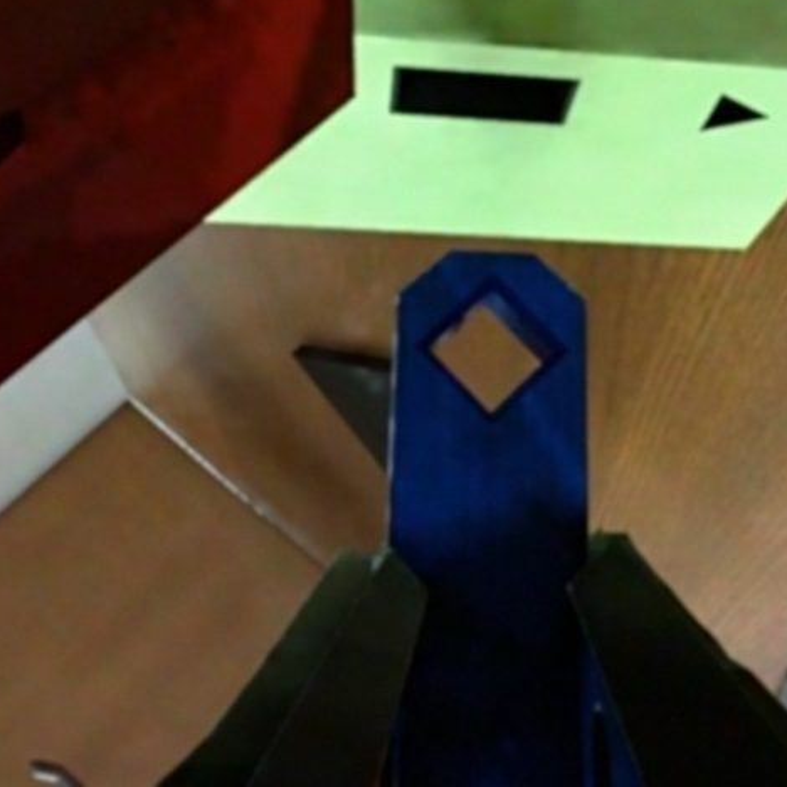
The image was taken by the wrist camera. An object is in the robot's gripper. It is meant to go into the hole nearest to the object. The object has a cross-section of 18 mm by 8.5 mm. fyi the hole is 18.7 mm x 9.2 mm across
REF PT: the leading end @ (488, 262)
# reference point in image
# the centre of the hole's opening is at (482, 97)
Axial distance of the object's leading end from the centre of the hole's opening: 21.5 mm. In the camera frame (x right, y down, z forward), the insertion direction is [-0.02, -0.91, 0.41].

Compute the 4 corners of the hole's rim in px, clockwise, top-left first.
(400, 67), (574, 80), (557, 124), (395, 113)

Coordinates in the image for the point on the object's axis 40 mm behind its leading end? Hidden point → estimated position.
(482, 693)

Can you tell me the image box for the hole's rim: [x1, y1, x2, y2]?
[395, 67, 574, 124]

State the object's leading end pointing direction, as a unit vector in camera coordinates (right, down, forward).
[0.00, -0.96, 0.29]

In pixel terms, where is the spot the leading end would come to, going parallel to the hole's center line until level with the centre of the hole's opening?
(487, 80)

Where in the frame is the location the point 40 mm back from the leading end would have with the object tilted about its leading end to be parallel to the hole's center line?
(492, 696)

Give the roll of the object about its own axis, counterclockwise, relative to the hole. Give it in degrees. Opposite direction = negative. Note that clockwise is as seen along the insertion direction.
1.0

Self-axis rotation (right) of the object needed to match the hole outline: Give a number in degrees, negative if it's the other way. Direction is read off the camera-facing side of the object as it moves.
1.0

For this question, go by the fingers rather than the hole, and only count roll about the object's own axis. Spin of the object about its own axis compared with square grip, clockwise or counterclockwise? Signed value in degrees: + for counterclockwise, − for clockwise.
-6.5

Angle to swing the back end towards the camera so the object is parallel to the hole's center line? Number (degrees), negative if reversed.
7.6

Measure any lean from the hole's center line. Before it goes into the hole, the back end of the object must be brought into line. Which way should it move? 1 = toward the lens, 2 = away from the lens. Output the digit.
1

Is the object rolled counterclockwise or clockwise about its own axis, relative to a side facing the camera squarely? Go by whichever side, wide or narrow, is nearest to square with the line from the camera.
clockwise

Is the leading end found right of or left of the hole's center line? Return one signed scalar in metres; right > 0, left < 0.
0.001

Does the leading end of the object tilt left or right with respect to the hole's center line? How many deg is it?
right, 1.2 degrees

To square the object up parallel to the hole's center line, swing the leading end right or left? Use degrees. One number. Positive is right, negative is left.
-1.2

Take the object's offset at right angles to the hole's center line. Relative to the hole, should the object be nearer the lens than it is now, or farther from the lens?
Farther

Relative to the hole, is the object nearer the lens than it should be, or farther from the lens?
Nearer

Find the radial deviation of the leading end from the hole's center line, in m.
0.003 m

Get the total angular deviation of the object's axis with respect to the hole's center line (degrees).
7.7 degrees
